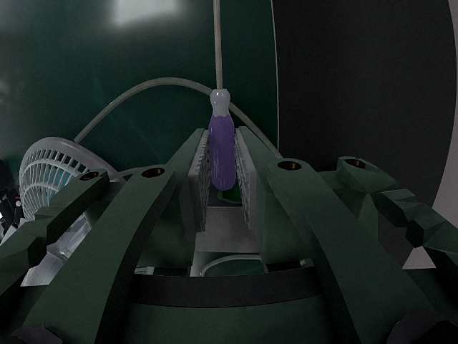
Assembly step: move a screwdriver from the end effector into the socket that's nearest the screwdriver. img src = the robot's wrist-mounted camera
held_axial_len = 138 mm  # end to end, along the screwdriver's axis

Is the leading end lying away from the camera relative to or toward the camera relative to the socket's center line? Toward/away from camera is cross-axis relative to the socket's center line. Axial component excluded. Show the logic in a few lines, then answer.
Leading end at (224, 186), socket at (237, 192)
Gap along the axis ≈ 0.8 mm
Pushed straight in, it lands at (224, 187)
Its miss has a component of 6.1 px away from the camera
Scale that way ≈ 0.71 px/mm
Offset = 6.1 / 0.71 = 8.6 mm
=> away
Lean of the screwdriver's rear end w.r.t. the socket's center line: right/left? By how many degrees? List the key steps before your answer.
Leading end at (224, 186)
50 mm back along its center line: (220, 110)
If it were straight, that would be at (219, 109)
The difference has a component of 1.4 px right
At about 1.74 px/mm, that's 1.4 / 1.74 = 0.8 mm
Its rear end leans asin(0.8 / 50) = 1° that way, so its leading end points left
=> 1° right
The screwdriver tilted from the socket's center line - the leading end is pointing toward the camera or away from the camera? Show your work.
If it were straight, the screwdriver would be seen about 64° from end-on
It's seen about 58° from end-on
Its rear end leans 64 - 58 = 6° toward the camera, so its leading end points away from the camera
=> away
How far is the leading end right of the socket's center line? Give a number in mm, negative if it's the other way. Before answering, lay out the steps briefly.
Leading end at (224, 186), socket at (237, 192)
Gap along the axis ≈ 0.8 mm
Pushed straight in, it lands at (224, 187)
Its miss has a component of 13.1 px left
Scale that way ≈ 1.56 px/mm
Offset = 13.1 / 1.56 = 8.4 mm
=> -8.4
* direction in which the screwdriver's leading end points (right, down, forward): [0.03, 0.88, 0.48]
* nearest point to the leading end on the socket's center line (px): (237, 191)
